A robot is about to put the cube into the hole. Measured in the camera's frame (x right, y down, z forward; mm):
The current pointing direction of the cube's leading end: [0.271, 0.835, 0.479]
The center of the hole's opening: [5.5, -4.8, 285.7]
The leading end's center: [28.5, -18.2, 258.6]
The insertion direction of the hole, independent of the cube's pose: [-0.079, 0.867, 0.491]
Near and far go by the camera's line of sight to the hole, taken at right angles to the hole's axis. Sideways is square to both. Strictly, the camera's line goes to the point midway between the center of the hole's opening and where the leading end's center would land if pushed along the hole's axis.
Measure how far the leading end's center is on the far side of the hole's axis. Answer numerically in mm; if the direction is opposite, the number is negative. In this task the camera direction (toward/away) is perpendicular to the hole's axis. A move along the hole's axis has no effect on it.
-14.6
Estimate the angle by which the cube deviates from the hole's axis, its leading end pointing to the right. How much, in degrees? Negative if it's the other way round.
+20.1
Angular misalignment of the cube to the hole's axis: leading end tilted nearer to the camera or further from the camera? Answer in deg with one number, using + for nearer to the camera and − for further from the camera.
-2.7
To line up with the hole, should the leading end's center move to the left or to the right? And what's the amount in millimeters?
22.7 mm left
